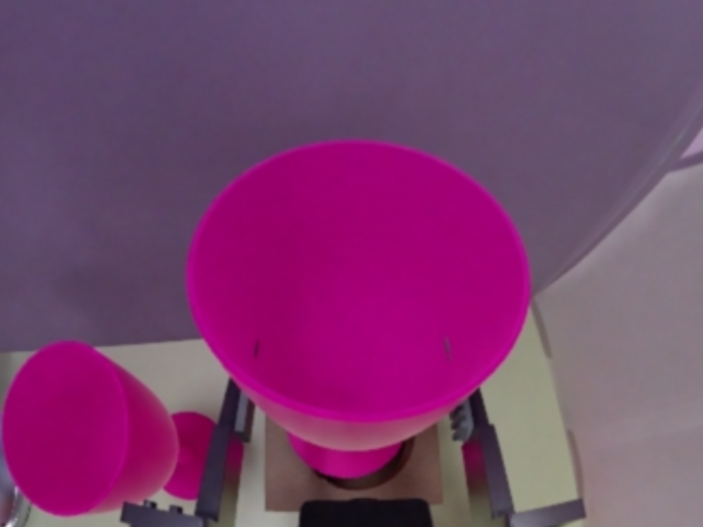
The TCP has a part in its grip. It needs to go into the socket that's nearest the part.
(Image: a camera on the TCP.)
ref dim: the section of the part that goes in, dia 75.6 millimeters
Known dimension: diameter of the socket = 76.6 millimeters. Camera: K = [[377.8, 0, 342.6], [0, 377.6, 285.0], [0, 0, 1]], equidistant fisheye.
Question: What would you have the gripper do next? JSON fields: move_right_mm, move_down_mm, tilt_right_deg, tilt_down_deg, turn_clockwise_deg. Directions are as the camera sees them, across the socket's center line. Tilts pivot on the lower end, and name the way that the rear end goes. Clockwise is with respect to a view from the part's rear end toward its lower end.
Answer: {"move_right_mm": 6.7, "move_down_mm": 8.0, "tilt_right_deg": 0, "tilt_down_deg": 5, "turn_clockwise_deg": 0}
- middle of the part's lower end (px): (346, 418)
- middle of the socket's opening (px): (356, 432)
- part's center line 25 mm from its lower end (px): (347, 408)
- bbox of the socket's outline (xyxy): [297, 376, 415, 490]
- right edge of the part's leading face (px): (406, 417)
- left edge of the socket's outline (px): (297, 431)
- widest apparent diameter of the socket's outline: 118 px
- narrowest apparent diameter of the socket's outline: 114 px
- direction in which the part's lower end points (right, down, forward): [-0.01, 0.55, 0.84]
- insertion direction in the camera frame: [-0.01, 0.47, 0.88]
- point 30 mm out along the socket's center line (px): (359, 427)

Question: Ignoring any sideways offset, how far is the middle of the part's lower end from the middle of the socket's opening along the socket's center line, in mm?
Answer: Can't tell exactly when looking along the axis: about 0 to 25 mm. A side view would help.
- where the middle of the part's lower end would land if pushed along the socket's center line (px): (346, 420)
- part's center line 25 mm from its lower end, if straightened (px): (347, 412)
